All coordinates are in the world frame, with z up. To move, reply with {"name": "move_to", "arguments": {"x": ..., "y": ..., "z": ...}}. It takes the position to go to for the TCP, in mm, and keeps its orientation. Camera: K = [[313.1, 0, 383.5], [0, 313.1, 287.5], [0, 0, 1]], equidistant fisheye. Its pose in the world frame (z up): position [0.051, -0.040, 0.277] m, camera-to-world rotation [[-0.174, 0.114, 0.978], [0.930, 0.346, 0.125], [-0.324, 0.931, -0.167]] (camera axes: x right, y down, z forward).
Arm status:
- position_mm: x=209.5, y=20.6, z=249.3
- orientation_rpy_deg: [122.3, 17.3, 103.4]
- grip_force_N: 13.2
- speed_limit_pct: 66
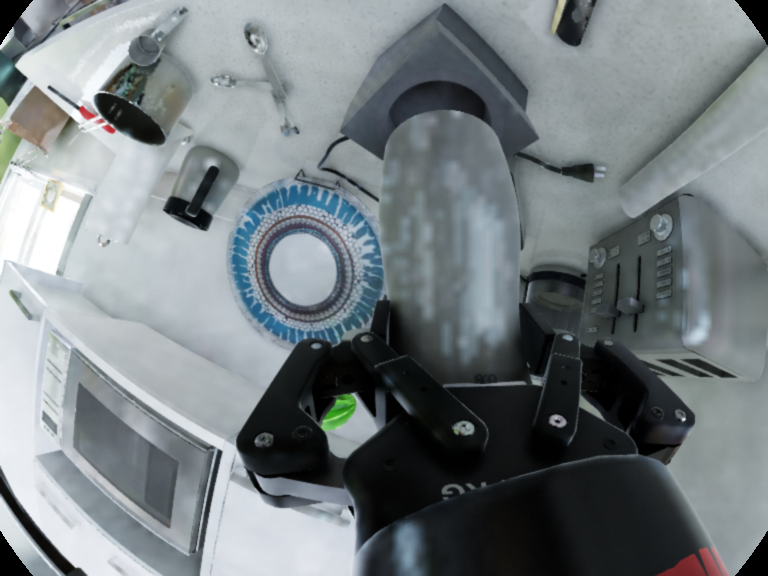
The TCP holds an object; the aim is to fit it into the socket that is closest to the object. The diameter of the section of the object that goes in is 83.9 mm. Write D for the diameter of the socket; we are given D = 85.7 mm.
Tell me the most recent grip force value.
13.2 N
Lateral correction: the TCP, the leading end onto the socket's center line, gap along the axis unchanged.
{"name": "move_to", "arguments": {"x": 214.8, "y": 23.2, "z": 251.0}}
